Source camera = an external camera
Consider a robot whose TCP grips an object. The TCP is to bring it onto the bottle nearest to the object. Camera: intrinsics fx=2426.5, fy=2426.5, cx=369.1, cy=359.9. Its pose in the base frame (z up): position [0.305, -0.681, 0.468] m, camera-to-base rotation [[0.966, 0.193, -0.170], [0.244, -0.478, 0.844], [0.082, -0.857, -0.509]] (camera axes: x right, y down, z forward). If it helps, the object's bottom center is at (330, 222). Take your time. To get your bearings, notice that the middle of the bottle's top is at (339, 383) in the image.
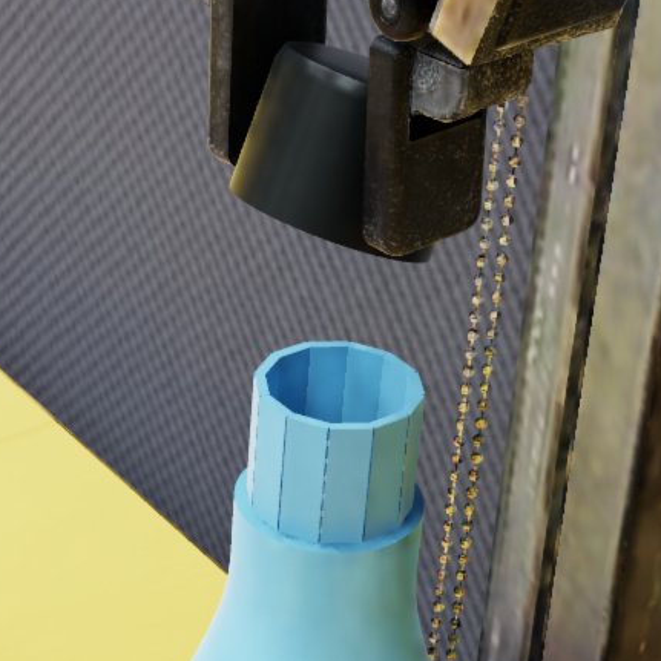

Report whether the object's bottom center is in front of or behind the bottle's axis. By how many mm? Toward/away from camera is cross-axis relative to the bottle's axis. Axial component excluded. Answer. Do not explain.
In front, 9.4 mm
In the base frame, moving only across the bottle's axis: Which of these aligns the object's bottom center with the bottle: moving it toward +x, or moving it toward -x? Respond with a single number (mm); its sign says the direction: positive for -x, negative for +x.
-2.1
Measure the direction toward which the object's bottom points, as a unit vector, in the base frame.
[-0.19, -0.35, -0.92]
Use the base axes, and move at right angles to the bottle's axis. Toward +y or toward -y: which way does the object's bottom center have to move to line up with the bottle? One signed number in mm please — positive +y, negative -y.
10.1
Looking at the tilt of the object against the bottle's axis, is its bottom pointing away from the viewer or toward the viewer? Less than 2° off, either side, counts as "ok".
Toward
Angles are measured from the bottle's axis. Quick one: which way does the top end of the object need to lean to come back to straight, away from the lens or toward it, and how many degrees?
Toward the lens, 18°
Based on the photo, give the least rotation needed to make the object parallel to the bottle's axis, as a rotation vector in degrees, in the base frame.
[20, -11, 0]
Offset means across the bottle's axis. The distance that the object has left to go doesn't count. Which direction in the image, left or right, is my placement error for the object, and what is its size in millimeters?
Left, 4.2 mm
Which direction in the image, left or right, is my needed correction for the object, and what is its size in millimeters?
Right, 4.2 mm
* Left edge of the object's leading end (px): (228, 185)
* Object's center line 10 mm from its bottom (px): (349, 169)
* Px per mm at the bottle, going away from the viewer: 2.8
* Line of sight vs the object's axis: 81°
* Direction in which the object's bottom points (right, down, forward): [-0.34, 0.92, 0.21]
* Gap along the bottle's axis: 38.3 mm
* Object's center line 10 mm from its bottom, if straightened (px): (334, 171)
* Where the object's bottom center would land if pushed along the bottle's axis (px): (314, 408)
